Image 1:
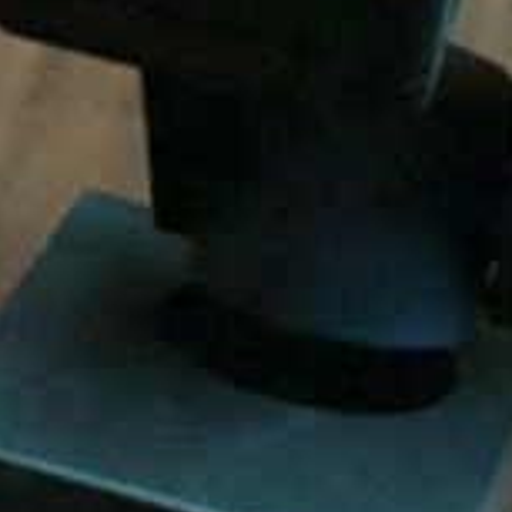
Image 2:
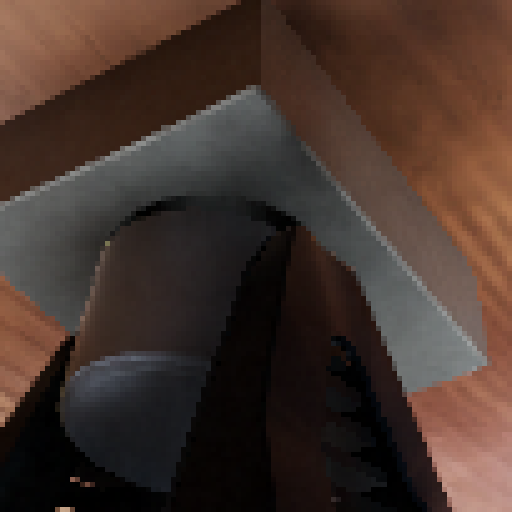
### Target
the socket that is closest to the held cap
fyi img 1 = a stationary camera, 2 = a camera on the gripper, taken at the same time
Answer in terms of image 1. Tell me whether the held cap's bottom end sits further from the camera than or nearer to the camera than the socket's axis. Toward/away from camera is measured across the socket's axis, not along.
further

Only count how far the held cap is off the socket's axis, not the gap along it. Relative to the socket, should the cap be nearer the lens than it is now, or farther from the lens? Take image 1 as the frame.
Nearer

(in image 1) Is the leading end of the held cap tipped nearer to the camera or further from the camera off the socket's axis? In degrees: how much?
5° nearer
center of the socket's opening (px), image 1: (308, 345)
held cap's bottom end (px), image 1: (330, 292)
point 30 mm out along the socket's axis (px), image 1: (370, 86)
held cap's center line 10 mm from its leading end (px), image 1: (351, 204)
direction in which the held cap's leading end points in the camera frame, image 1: [-0.22, 0.93, 0.29]
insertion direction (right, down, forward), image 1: [-0.22, 0.90, 0.37]
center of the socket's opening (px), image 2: (215, 270)
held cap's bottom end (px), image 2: (209, 290)
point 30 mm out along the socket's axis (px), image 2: (199, 443)
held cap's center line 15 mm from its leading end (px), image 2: (194, 371)
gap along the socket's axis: 5.7 mm
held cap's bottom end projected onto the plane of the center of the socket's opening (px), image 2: (211, 261)
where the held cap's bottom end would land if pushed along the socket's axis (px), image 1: (319, 340)

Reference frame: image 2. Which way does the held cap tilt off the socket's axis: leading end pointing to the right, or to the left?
right

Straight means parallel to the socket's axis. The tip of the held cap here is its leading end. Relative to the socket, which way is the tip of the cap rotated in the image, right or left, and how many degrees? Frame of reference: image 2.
Right, 4 degrees
